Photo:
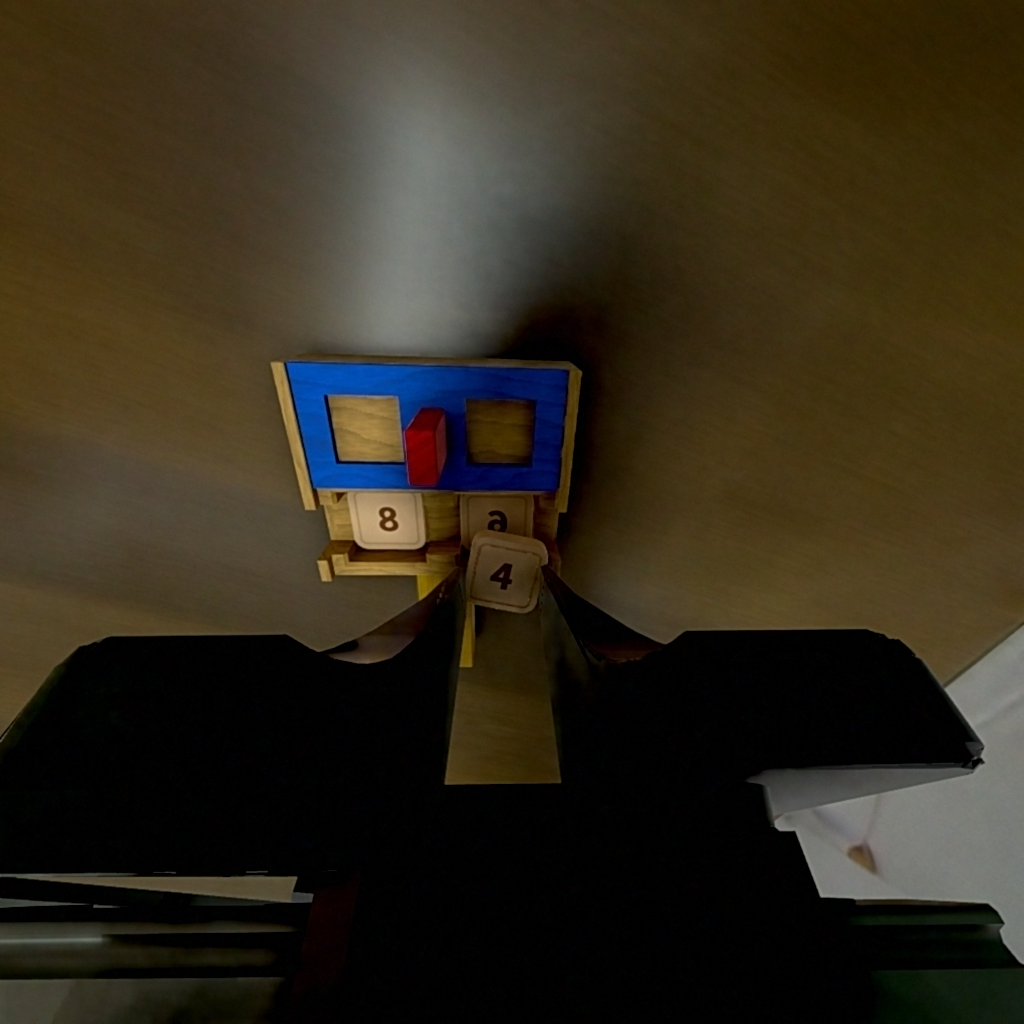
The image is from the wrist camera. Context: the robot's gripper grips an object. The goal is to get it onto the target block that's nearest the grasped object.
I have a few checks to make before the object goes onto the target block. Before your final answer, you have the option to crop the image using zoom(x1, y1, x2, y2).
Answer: zoom(380, 410, 610, 640)
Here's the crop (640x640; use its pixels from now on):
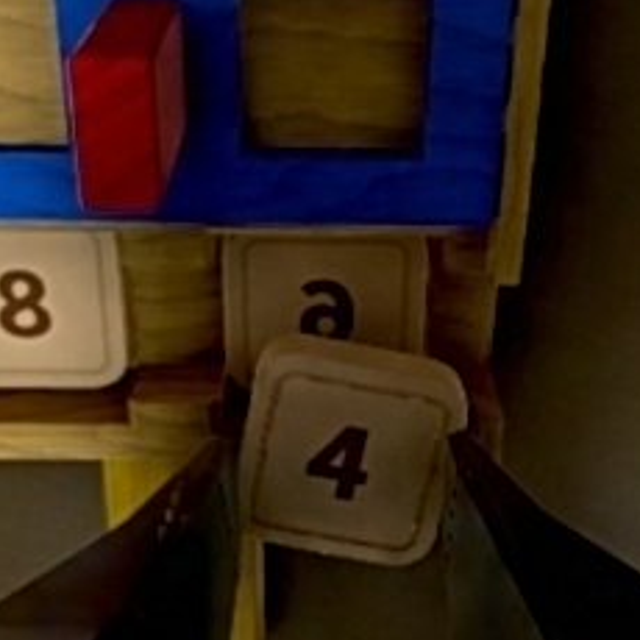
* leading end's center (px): (347, 438)
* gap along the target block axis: 10.1 mm
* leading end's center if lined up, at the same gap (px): (325, 350)
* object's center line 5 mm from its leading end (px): (347, 454)
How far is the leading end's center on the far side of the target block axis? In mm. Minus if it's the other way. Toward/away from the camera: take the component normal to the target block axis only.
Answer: 14.1
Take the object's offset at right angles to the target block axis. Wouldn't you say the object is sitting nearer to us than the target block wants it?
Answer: No
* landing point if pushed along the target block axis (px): (345, 397)
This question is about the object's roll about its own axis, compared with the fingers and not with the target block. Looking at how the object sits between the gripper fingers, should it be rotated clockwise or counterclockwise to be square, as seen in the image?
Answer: Counterclockwise
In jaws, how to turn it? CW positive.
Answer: -13°
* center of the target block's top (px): (325, 313)
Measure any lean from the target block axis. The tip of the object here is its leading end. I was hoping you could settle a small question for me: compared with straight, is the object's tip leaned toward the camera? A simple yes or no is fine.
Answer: No
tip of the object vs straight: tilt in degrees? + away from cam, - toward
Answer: +10°
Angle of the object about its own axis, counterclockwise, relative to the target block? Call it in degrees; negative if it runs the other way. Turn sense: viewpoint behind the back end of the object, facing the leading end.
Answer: -11
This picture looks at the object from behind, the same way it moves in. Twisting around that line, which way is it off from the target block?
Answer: Clockwise.
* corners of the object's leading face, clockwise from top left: (266, 324), (471, 365), (422, 544), (228, 507)
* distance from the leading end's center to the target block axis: 14.3 mm
